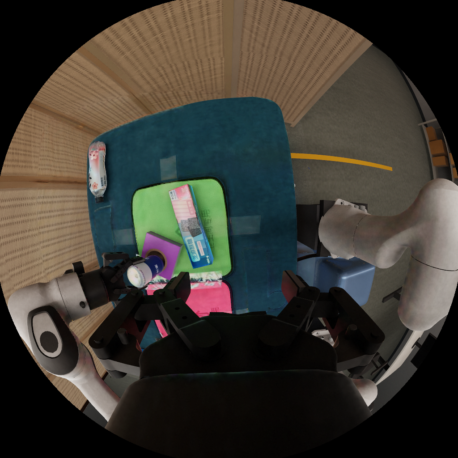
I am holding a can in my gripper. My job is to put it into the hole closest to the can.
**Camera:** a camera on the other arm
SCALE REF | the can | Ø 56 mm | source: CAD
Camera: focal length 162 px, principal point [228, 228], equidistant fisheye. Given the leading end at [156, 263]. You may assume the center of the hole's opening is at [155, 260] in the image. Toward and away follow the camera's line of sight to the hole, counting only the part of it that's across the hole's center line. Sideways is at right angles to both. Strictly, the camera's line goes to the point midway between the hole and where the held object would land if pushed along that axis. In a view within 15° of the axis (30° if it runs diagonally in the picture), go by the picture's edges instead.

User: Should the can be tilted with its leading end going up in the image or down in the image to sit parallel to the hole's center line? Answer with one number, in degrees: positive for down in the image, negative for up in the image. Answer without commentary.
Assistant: -5
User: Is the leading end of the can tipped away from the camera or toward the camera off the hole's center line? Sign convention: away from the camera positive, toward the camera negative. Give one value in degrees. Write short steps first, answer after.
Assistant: If it were straight, the can would be seen about 33° from end-on
It's seen about 39° from end-on
Its rear end leans 39 - 33 = 6° away from the camera, so its leading end points toward the camera
Final answer: -6
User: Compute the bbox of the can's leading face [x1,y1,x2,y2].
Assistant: [149, 255, 163, 271]
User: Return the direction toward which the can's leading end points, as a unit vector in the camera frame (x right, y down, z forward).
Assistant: [0.13, -0.15, 0.98]
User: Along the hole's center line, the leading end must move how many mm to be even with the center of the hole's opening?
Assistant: Unclear at this size: roughly 0 to 47 mm. A closer look would settle it.
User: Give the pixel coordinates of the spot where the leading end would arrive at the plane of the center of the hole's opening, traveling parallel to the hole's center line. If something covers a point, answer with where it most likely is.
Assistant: [157, 262]
